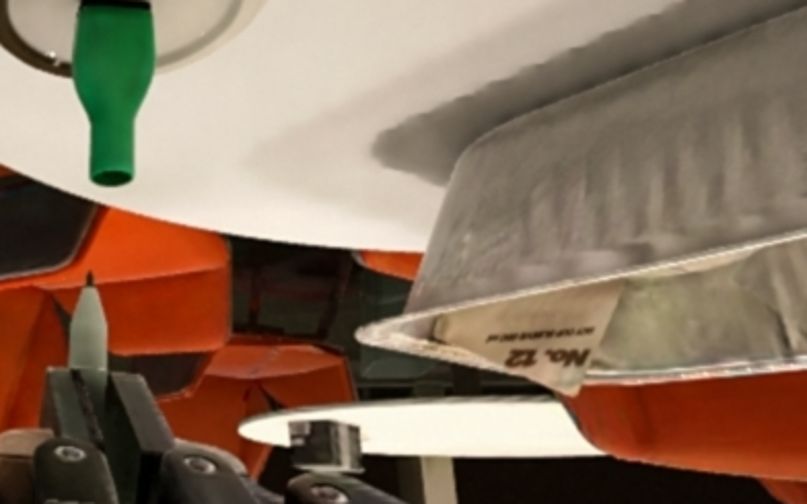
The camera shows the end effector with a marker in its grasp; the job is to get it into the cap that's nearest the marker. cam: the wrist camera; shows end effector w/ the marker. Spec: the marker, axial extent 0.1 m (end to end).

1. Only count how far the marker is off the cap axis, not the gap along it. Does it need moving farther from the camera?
No.
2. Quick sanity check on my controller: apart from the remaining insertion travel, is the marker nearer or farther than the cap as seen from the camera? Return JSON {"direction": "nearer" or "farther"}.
{"direction": "farther"}
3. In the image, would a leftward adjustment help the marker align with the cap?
No
